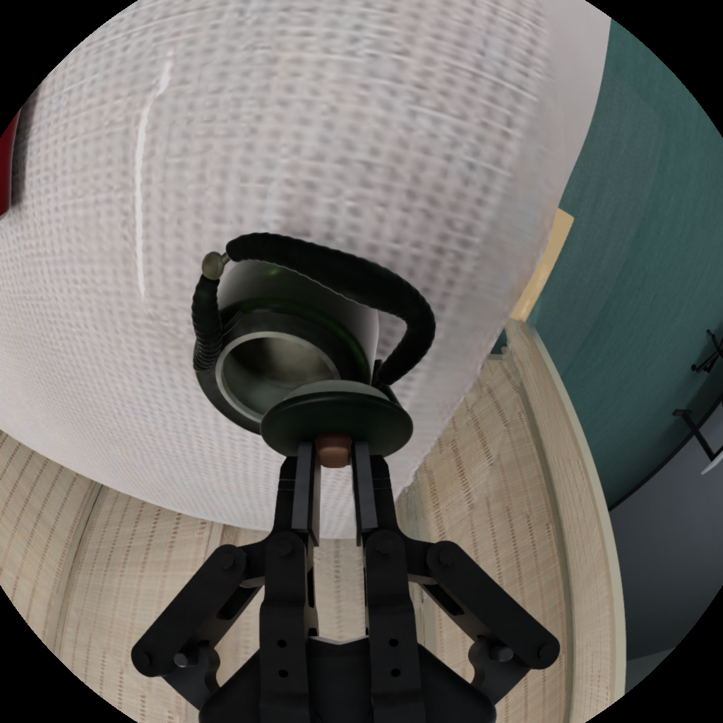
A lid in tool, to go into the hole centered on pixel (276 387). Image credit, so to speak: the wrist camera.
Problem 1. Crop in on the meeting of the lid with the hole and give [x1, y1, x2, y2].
[180, 180, 570, 570]
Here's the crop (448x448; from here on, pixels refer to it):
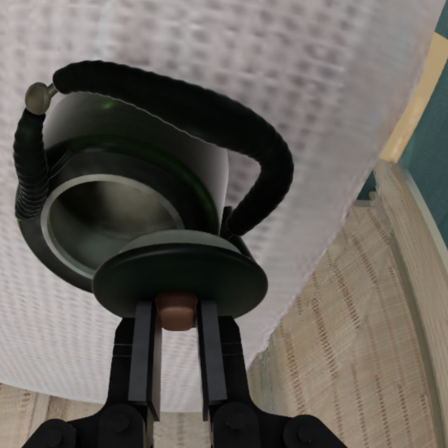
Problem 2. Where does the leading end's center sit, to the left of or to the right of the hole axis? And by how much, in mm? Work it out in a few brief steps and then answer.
Leading end at x=179, y=266, hole at x=111, y=238
Gap along the axis ≈ 11.5 mm
Pushed straight in, it lands at x=180, y=244
Its miss has a component of 69.9 px to the right
Scale that way ≈ 2.54 px/mm
Offset = 69.9 / 2.54 = 27.5 mm
Final answer: right, 27.5 mm
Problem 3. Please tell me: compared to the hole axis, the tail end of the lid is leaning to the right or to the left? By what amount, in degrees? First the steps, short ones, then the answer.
Leading end at x=179, y=266
20 mm back along its center line: x=180, y=316
If it were straight, that would be at x=178, y=311
The difference has a component of 3.7 px to the right
At about 2.98 px/mm, that's 3.7 / 2.98 = 1.2 mm
Its tail end leans asin(1.2 / 20) = 3° that way, so its leading end points to the left
Final answer: right, 3 deg
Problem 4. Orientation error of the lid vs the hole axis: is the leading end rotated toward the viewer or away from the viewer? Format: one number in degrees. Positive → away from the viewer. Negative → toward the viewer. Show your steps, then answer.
If it were straight, the lid would be seen about 48° from end-on
It's seen about 59° from end-on
Its tail end leans 59 - 48 = 11° away from the viewer, so its leading end points toward the viewer
Final answer: -11
